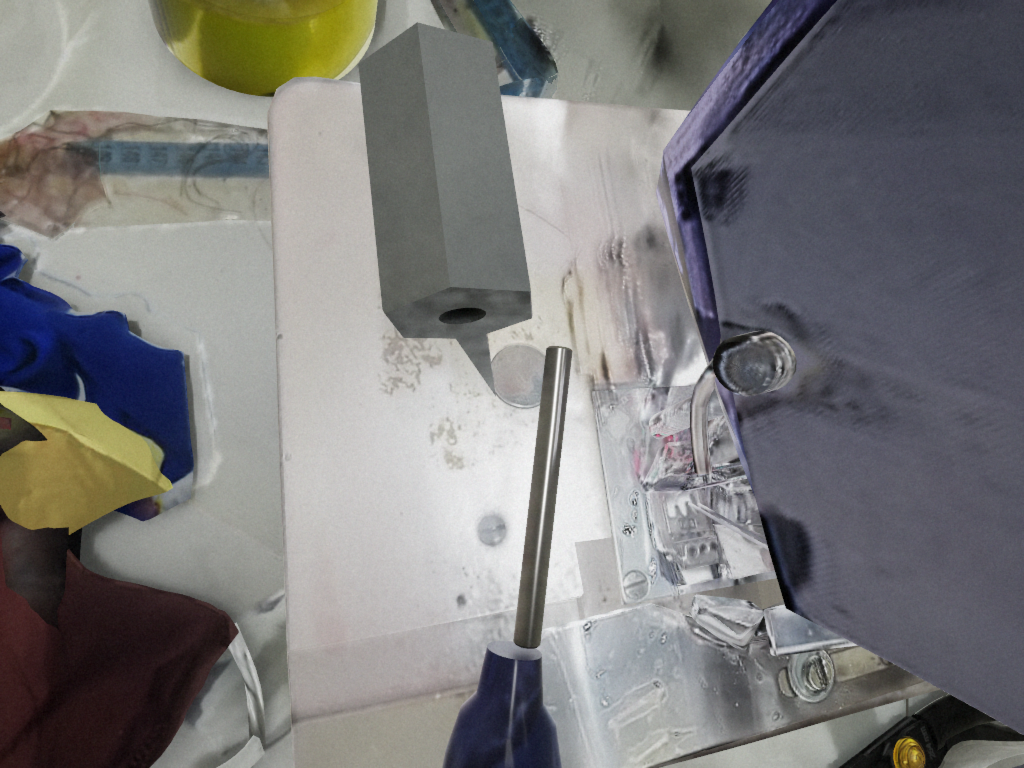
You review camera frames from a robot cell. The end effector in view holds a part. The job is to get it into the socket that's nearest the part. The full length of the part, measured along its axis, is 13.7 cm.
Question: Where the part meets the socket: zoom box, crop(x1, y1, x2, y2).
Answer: crop(390, 270, 710, 590)
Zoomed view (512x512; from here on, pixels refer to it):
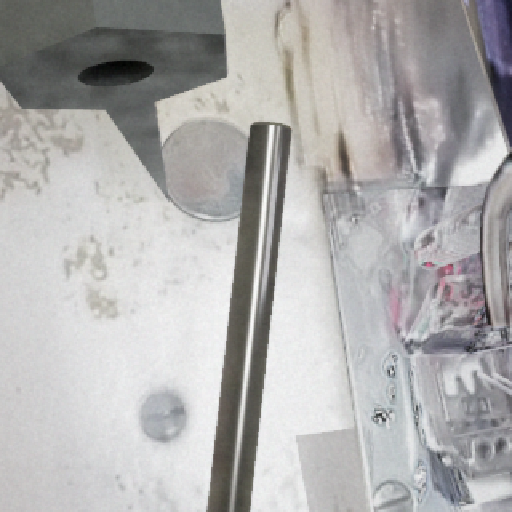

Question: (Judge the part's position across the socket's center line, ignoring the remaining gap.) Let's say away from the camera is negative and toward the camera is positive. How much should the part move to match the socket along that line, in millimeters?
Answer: +16.2 mm

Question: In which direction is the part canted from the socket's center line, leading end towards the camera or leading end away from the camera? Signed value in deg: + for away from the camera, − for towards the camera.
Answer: -8

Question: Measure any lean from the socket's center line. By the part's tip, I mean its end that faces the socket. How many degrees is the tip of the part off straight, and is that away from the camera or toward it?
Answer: 8°, toward the camera

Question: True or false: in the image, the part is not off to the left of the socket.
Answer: True

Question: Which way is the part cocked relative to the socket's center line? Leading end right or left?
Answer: right

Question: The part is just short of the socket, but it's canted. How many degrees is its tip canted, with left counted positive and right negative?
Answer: -14°
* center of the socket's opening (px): [116, 73]
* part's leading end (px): [271, 124]
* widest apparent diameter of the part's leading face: 42 px
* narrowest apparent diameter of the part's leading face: 6 px
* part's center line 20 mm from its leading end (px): [253, 303]
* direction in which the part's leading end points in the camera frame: [0.10, -0.99, 0.08]
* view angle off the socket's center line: 71°
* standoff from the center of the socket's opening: 2.8 mm
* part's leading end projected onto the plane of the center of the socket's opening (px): [267, 100]
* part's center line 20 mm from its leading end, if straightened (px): [300, 301]
